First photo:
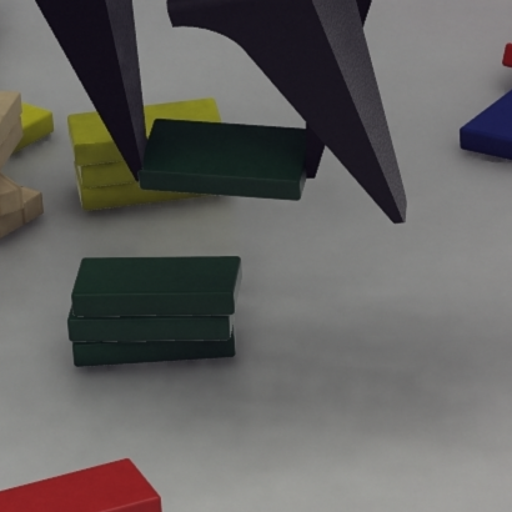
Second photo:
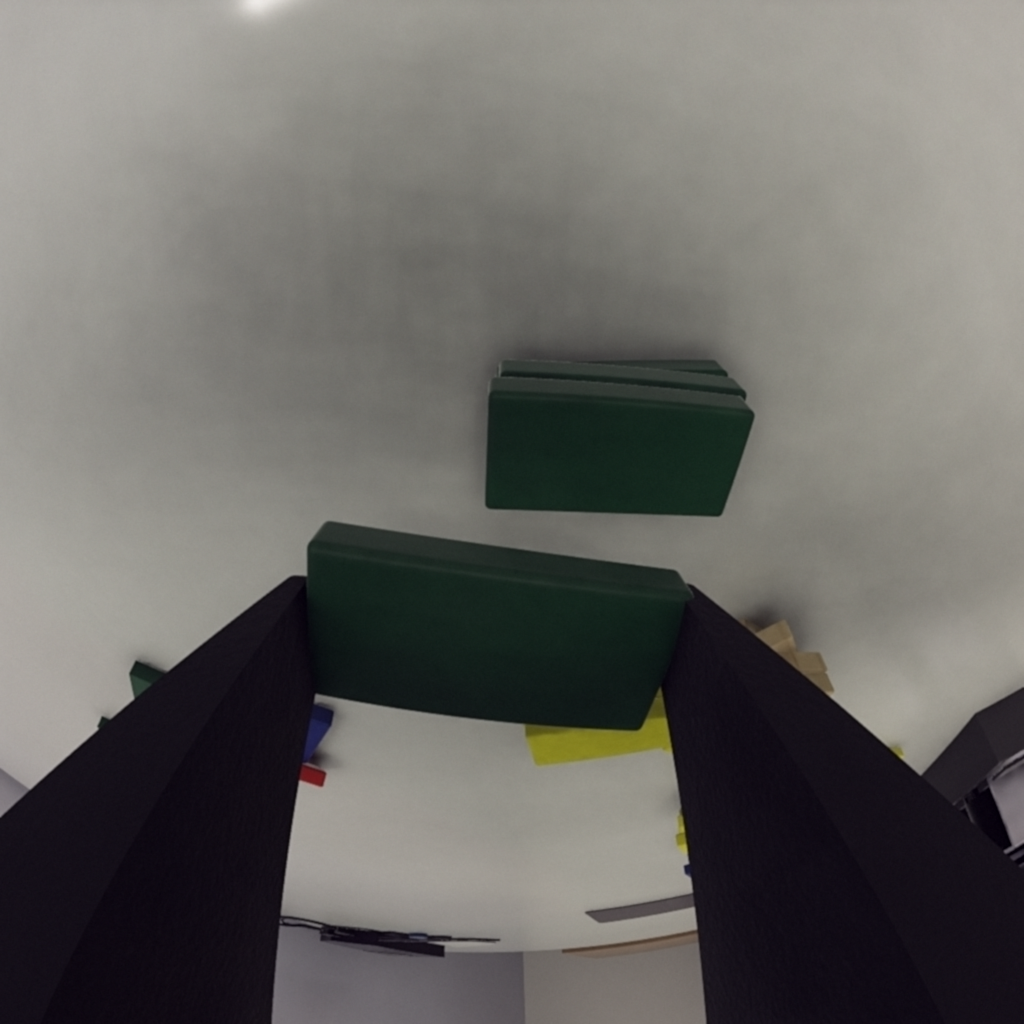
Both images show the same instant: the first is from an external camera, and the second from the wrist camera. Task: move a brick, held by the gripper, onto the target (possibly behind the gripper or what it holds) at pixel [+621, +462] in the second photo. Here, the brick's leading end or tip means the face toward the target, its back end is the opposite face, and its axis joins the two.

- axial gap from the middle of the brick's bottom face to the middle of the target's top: 26.3 mm
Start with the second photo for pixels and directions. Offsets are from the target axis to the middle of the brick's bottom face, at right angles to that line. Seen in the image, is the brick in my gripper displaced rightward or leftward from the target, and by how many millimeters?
Leftward, 20.8 mm
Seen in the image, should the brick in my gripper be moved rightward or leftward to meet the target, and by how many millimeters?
Rightward, 20.8 mm
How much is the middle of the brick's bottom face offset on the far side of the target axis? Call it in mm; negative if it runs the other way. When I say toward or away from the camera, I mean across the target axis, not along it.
2.2
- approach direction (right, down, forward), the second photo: [-0.02, -0.61, 0.79]
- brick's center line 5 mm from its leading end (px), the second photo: [492, 646]
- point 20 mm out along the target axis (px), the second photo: [651, 547]
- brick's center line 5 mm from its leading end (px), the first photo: [226, 154]
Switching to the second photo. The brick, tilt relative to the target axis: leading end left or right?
left
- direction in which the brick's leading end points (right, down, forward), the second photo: [-0.03, -0.37, 0.93]
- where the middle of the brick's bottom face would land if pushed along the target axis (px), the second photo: [493, 494]
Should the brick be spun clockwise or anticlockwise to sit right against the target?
anticlockwise
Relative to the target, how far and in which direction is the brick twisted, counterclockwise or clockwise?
It's twisted 7° clockwise.
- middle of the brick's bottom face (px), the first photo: [227, 169]
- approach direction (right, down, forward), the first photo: [0.07, 0.88, 0.47]
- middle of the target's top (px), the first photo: [156, 274]
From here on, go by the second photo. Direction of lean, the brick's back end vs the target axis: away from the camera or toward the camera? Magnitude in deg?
toward, 15°
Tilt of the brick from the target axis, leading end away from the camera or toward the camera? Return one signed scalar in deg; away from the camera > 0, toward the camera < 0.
15
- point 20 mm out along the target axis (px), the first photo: [150, 204]
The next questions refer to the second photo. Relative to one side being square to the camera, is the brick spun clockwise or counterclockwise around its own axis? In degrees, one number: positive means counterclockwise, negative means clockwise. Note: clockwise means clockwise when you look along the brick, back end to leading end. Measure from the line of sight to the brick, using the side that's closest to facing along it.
-9
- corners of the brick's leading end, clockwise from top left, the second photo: [323, 516], [679, 567], [631, 699], [324, 662]
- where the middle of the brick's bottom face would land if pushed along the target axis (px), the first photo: [234, 260]
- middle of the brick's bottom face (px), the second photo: [492, 621]
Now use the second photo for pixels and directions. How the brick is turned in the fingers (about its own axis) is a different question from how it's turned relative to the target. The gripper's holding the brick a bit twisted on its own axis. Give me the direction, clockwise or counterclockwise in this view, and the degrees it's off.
Clockwise, 7°
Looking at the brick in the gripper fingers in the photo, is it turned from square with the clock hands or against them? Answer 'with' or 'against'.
with
